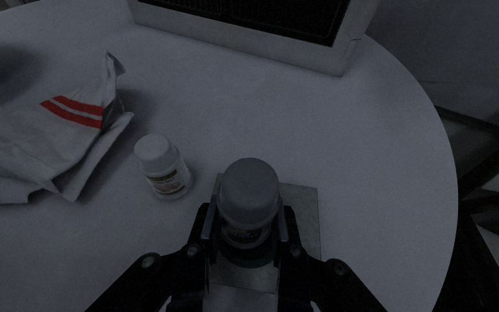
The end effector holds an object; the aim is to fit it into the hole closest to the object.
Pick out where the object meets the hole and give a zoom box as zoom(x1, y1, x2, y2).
zoom(160, 160, 310, 310)
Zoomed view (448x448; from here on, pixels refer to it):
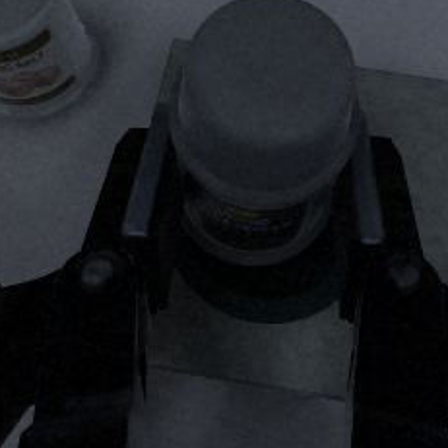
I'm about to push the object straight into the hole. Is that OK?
No. Shift the object 5 mm to the right and 4 mm nearer to the camera. Then guide it straight in.
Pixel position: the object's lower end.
(254, 174)
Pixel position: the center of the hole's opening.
(270, 198)
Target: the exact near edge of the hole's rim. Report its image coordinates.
(253, 297)
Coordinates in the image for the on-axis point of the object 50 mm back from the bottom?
(265, 102)
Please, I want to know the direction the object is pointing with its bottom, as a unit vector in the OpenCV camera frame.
[-0.06, 0.55, 0.83]
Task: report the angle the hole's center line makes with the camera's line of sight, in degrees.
14.8°
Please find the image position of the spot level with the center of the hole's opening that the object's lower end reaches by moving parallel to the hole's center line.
(253, 180)
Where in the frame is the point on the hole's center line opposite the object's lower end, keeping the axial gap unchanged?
(271, 193)
